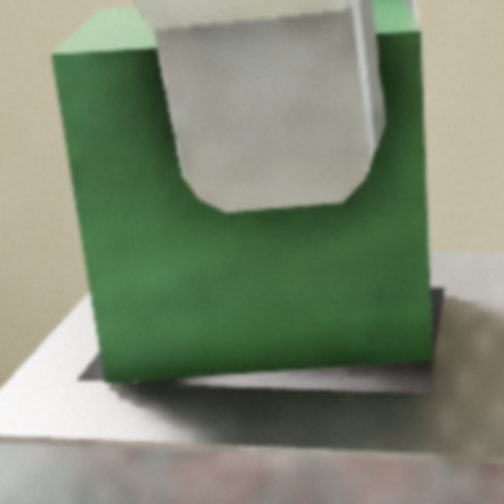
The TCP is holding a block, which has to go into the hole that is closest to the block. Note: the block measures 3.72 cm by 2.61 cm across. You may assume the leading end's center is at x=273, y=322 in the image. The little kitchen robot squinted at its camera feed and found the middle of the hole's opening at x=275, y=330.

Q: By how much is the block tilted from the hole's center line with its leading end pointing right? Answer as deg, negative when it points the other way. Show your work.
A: Leading end at x=273, y=322
10 mm back along its center line: x=266, y=247
If it were straight, that would be at x=268, y=247
The difference has a component of 2.3 px left
At about 8.3 px/mm, that's 2.3 / 8.3 = 0.3 mm
Its back end leans asin(0.3 / 10) = 2° that way, so its leading end points right
Answer: 2
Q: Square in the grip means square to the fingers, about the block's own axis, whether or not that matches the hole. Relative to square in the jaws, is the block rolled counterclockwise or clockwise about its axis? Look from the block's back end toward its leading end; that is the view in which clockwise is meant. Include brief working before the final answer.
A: Across its leading end, its midline runs from x=123, y=332 to x=422, y=311
Square in the fingers, that would run from x=129, y=320 to x=422, y=323
So it's rolled about 10° counterclockwise
Answer: Counterclockwise
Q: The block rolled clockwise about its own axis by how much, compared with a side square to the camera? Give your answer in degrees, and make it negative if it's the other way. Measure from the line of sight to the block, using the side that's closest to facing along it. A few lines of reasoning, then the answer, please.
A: Across its leading end, its midline runs from x=123, y=332 to x=422, y=311
Square to the camera, that would run from x=121, y=337 to x=420, y=306
So it's rolled about 4° clockwise
Answer: 4
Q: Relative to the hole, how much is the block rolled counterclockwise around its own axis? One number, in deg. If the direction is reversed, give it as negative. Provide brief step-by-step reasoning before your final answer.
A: Across its leading end, its midline runs from x=123, y=332 to x=422, y=311
Matched to the hole, that would run from x=129, y=321 to x=422, y=323
So it's rolled about 10° counterclockwise
Answer: 10
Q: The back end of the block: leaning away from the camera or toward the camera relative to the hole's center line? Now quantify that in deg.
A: Toward, 1°
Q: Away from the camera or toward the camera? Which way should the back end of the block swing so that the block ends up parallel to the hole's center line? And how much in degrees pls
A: Away, 1°
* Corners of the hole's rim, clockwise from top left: x=155, y=280, x=445, y=287, x=428, y=393, x=75, y=380
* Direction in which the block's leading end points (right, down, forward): [0.05, 0.93, 0.37]
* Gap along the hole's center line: 1.1 mm
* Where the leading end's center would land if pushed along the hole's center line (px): x=273, y=329
